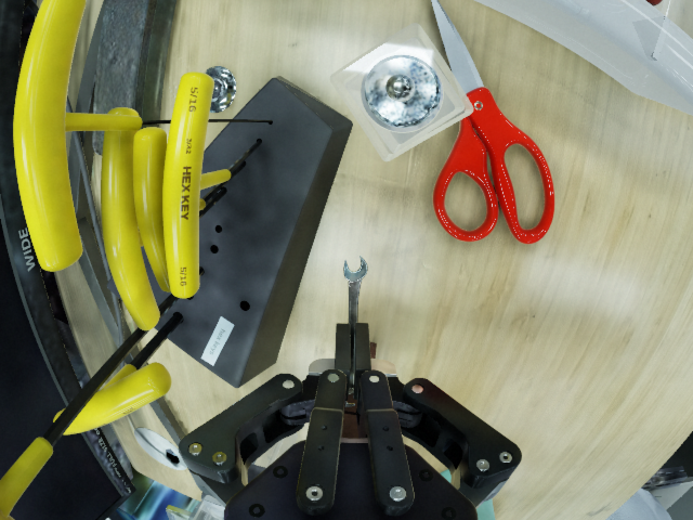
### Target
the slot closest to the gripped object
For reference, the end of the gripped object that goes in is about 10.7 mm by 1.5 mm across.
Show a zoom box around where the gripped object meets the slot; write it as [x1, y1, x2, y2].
[290, 340, 400, 450]
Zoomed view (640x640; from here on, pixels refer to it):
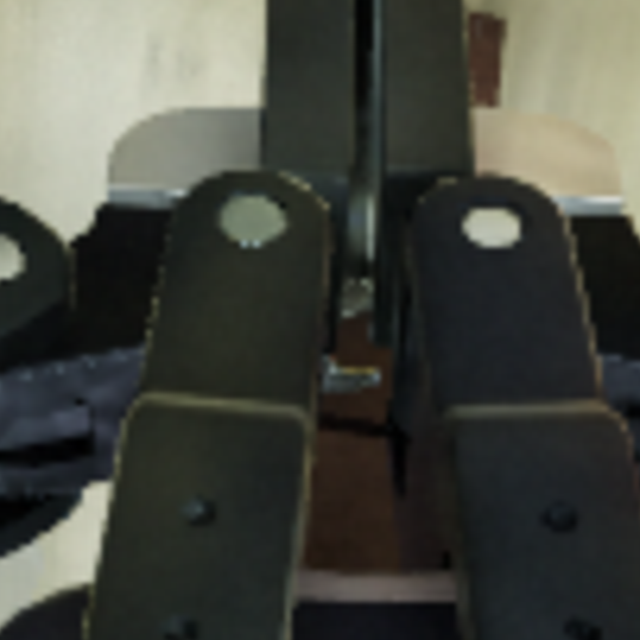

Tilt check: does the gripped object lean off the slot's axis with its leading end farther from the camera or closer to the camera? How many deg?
14.0° closer

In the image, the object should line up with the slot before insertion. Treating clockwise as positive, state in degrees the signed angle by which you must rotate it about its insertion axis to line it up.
+11.9°

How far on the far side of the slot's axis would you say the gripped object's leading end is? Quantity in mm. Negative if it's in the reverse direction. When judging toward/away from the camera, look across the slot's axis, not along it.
+4.0
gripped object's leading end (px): [338, 391]
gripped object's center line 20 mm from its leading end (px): [348, 222]

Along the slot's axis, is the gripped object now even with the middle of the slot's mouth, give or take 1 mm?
yes
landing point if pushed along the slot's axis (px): [337, 396]
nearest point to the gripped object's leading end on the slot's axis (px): [366, 422]
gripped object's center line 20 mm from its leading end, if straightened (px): [346, 252]
